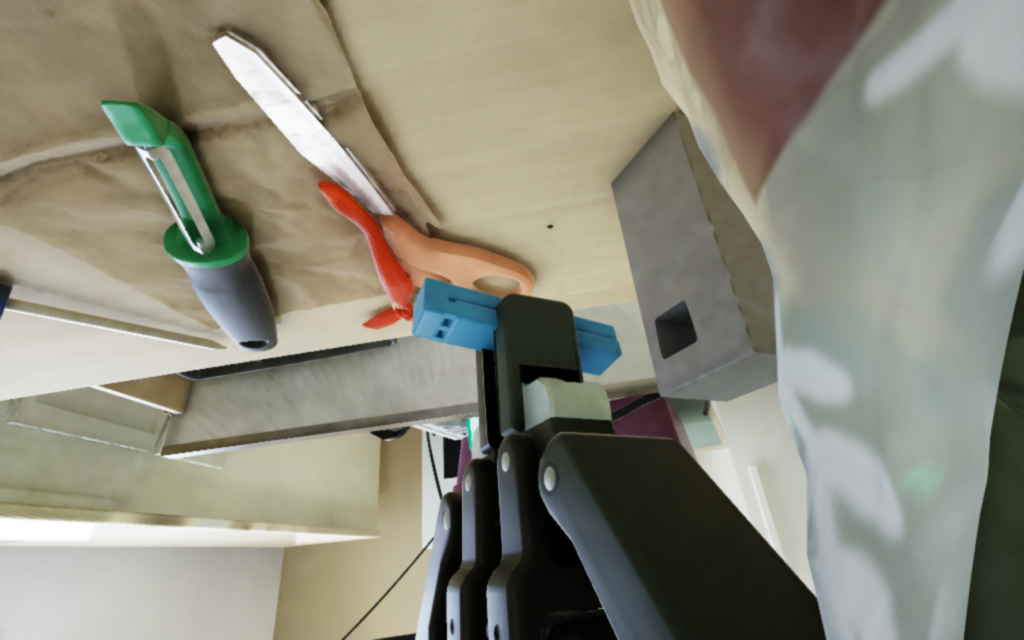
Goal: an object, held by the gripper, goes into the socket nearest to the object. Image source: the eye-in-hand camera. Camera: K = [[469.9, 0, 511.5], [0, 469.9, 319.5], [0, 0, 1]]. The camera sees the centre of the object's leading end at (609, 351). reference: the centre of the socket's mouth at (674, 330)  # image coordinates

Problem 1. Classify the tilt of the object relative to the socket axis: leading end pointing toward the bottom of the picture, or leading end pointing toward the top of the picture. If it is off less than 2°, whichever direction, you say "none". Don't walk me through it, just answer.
down

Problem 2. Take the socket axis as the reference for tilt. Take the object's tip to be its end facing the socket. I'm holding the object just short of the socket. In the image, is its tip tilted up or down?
Down

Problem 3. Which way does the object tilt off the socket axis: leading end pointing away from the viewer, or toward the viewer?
toward

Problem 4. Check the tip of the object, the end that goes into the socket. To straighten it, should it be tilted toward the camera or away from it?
Away from it

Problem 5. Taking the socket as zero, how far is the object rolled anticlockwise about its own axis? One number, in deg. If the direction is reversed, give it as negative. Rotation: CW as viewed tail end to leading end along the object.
+12

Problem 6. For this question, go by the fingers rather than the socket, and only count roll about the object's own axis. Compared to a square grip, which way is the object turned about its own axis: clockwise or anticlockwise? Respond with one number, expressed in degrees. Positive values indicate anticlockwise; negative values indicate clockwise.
+11

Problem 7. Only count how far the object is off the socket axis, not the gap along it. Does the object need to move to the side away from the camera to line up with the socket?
Yes
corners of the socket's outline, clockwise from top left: (653, 320), (685, 298), (698, 341), (662, 360)
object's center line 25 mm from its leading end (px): (536, 335)
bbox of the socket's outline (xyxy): [653, 298, 698, 360]
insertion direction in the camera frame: [0.91, 0.12, 0.40]
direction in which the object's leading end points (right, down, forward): [0.91, 0.21, 0.37]
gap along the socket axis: 30.9 mm
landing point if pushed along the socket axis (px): (685, 360)
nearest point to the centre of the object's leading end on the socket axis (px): (600, 318)
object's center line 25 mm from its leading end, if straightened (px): (537, 342)
